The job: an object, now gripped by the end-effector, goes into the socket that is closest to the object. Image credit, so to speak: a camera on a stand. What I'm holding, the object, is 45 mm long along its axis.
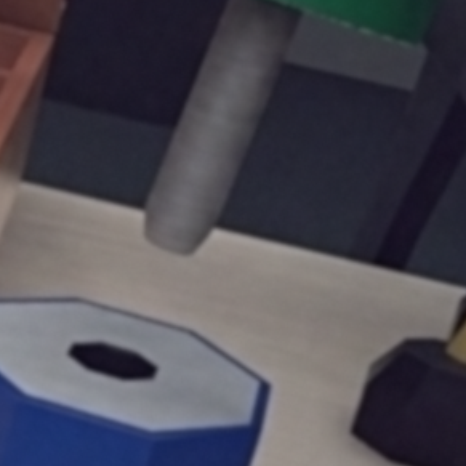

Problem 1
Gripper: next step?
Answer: Tilt the object's top 7° left and 6° towards the camera, pivoting on its bottom. Move the object 2.4 mm left and 6.3 mm away from the camera. Then slide it straight in.
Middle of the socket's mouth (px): (112, 360)
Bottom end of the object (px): (167, 246)
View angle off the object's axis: 80°
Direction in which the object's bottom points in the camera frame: [-0.32, 0.89, 0.32]
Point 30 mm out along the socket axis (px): (182, 108)
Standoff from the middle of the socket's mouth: 16.6 mm
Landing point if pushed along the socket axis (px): (128, 386)
